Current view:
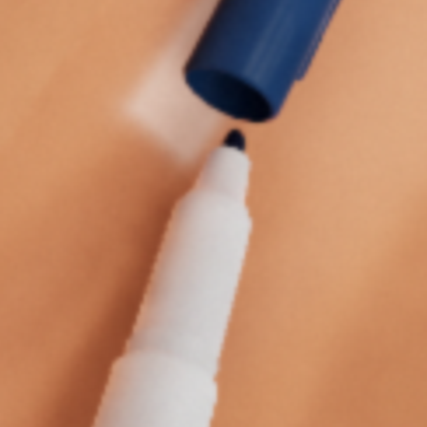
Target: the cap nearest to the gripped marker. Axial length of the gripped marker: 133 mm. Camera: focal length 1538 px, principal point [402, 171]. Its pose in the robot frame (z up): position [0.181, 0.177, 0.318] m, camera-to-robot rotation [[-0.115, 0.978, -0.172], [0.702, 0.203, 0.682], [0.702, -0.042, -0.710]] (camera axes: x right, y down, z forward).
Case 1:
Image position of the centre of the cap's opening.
[229, 95]

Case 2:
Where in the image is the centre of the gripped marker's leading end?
[237, 131]

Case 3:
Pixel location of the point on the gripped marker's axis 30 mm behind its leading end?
[171, 358]

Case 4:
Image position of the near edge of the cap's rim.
[237, 77]

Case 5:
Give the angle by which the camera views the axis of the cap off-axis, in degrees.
66°

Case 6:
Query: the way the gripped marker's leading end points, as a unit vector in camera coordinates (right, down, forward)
[0.13, -0.72, 0.68]

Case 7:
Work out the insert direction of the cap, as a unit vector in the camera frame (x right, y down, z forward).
[0.37, -0.84, 0.41]

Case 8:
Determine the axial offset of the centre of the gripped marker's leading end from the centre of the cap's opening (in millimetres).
3 mm

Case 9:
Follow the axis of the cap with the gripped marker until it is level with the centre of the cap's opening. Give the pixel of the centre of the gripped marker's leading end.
[247, 111]

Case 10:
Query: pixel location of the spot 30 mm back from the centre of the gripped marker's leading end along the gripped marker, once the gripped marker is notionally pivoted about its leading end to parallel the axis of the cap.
[110, 384]

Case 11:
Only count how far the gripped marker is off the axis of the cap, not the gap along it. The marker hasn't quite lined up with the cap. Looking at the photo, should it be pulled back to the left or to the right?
It should be pulled back to the left.

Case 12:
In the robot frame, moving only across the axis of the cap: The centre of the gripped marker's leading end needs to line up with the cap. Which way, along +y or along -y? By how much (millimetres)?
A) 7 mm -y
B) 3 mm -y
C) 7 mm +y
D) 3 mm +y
B

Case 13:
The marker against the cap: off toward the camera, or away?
away

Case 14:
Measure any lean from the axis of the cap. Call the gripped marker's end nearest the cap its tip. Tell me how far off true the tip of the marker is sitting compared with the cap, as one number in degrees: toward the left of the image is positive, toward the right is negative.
7°

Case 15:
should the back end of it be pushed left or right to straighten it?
left

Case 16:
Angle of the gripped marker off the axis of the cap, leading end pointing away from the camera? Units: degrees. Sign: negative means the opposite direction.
21

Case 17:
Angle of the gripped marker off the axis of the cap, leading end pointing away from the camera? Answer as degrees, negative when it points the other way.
21

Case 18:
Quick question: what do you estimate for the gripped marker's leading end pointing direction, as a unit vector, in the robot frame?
[-0.83, 0.41, -0.36]

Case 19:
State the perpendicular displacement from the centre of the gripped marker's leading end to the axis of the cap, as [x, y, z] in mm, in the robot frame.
[-1.1, -2.7, 0.1]
